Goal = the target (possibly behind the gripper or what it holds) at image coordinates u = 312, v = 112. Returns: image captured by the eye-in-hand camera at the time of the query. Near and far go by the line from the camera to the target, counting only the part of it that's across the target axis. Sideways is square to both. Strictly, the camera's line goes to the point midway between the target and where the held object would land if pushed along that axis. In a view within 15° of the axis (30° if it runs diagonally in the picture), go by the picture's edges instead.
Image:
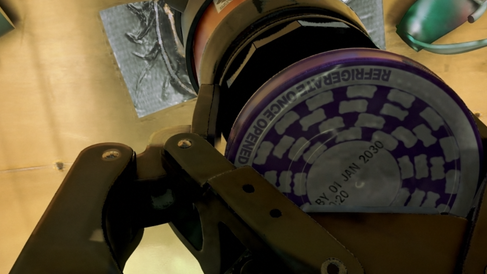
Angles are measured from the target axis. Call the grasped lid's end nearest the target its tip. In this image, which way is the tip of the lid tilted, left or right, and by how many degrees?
Right, 2.8 degrees

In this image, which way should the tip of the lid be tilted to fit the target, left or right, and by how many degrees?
Left, 2.8 degrees

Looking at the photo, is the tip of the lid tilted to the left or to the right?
To the right.

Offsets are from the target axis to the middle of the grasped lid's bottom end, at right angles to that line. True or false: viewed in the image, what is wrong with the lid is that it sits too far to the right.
False

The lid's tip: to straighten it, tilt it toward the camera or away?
Toward, by 9.2°.

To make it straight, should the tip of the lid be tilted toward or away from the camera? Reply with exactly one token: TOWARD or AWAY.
TOWARD

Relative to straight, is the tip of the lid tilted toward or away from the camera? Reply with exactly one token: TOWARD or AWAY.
AWAY

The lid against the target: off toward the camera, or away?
away

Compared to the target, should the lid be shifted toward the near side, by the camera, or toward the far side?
Toward the near side, 1.2 mm.

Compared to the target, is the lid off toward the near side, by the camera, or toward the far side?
Toward the far side, 1.2 mm.
